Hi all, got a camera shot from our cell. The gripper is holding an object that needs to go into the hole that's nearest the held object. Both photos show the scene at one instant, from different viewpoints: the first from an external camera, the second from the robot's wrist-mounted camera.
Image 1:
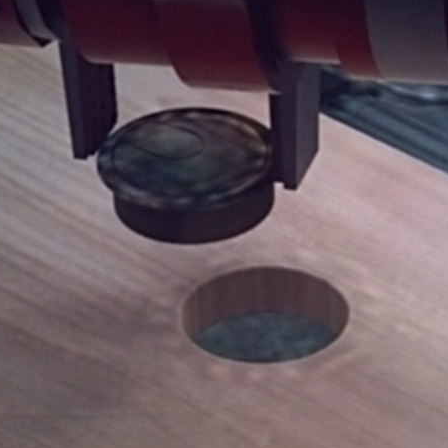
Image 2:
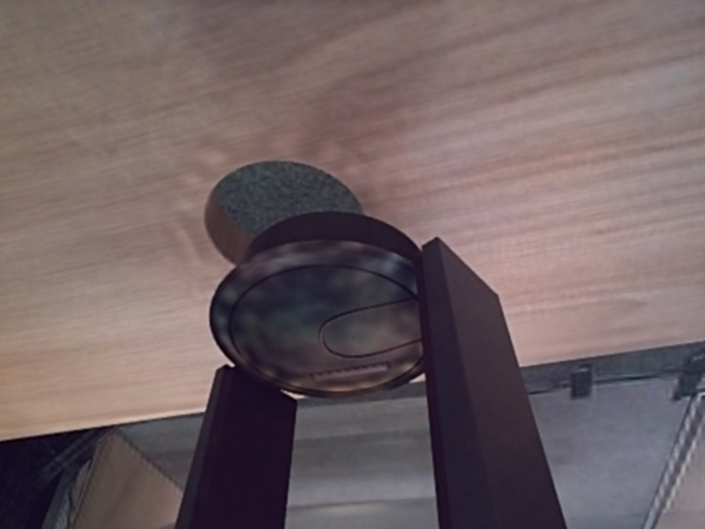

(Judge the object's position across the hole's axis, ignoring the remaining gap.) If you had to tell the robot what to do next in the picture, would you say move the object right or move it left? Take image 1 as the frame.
I'd say move it right.
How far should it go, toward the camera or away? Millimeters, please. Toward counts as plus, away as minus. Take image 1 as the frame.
+7.8 mm
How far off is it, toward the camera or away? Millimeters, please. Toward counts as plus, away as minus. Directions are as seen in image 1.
-7.8 mm
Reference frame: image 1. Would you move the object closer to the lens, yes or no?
Yes
